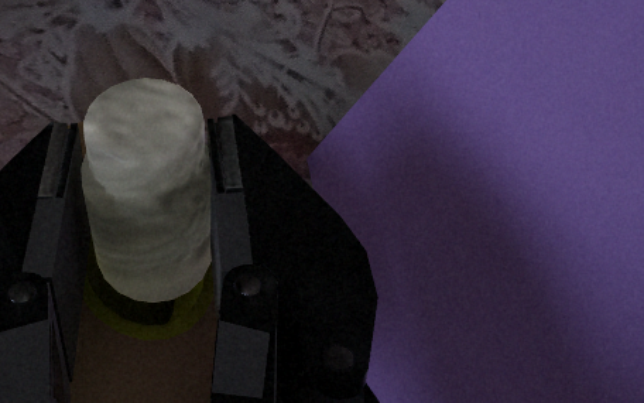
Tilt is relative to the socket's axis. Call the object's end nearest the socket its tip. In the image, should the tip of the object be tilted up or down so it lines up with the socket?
up

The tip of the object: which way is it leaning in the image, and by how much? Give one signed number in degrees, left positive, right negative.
-24°

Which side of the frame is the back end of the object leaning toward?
Left
